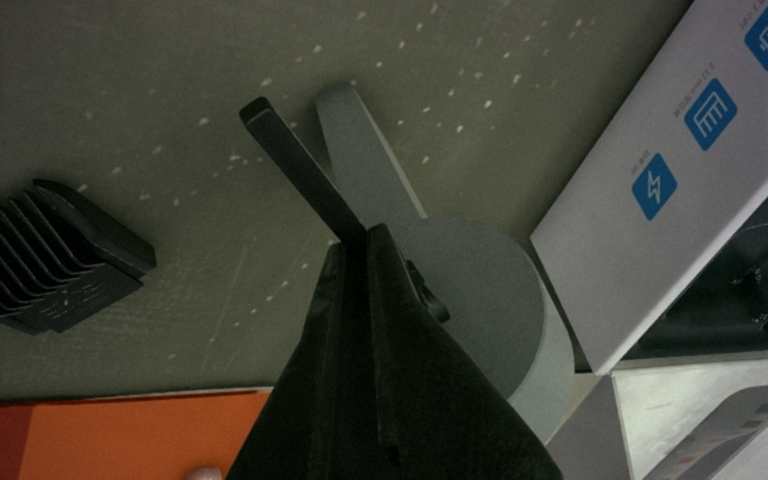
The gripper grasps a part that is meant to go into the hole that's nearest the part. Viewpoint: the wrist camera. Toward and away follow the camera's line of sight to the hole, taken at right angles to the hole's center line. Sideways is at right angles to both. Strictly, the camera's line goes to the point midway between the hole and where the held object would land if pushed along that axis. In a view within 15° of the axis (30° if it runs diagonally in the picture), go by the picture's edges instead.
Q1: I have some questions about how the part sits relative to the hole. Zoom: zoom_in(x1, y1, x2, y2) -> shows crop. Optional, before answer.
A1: zoom_in(330, 210, 490, 370)
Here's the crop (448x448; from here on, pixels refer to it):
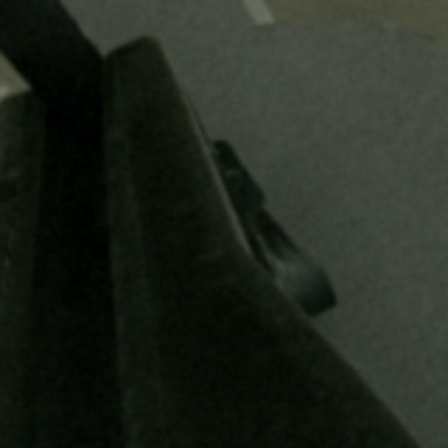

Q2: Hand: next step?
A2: Turn the part 9.7° clockwise, as seen from its back end. Then push it straight in.

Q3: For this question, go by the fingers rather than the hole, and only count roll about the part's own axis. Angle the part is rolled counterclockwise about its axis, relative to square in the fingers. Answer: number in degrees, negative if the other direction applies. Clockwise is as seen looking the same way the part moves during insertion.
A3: 17.0

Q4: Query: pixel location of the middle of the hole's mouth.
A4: (260, 317)

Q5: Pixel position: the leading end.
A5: (251, 300)

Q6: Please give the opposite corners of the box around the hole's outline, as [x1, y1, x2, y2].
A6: [182, 261, 339, 372]

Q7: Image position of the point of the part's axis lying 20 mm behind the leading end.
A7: (163, 191)

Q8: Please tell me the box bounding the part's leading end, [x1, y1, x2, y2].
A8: [186, 252, 315, 349]

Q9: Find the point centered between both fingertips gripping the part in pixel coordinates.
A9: (161, 218)

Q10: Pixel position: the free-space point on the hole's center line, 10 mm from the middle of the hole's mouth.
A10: (219, 265)

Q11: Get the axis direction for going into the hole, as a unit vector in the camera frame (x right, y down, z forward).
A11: [0.36, 0.48, 0.80]

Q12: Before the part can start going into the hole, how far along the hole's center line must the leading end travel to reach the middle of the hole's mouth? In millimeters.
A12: 3 mm

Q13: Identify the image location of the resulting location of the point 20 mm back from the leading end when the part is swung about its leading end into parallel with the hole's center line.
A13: (164, 189)

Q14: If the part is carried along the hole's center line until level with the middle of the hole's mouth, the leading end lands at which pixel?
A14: (262, 314)
